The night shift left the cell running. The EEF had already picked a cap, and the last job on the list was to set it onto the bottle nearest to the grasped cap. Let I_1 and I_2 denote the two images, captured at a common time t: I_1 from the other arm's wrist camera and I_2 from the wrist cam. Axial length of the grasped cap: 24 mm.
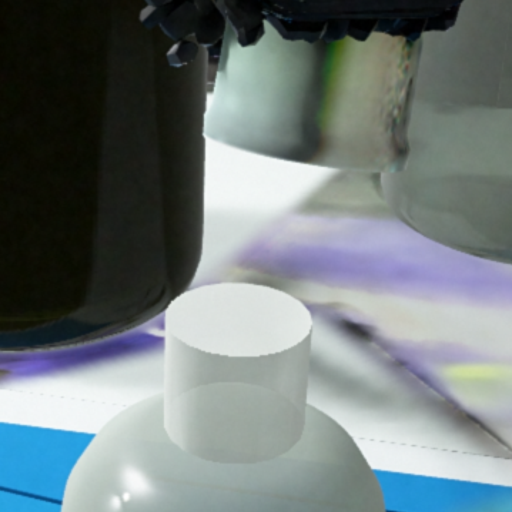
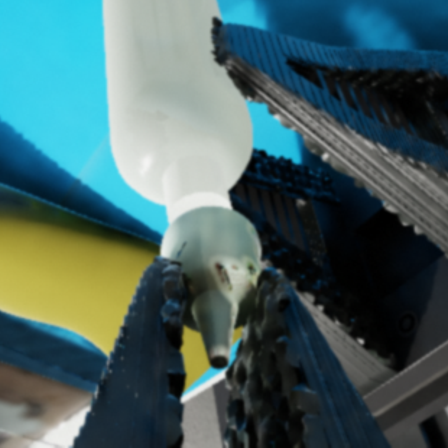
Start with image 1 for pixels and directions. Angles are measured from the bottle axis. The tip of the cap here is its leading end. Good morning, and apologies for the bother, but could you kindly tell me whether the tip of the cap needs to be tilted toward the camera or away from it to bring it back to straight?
Away
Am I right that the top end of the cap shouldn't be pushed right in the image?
Yes
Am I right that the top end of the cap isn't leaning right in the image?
No
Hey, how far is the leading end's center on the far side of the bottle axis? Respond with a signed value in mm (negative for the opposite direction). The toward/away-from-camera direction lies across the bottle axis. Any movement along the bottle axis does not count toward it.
3.5
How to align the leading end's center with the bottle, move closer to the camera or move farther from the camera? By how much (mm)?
Closer, 3.5 mm
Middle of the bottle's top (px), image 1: (238, 317)
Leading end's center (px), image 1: (304, 150)
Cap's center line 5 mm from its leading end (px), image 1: (316, 80)
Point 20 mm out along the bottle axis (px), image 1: (249, 51)
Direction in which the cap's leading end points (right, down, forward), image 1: [-0.15, 0.97, 0.21]
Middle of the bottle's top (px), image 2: (200, 215)
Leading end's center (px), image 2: (210, 247)
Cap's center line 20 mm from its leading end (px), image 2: (216, 340)
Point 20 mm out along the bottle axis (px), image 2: (218, 312)
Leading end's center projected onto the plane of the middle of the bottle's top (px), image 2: (200, 192)
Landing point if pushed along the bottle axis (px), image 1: (294, 297)
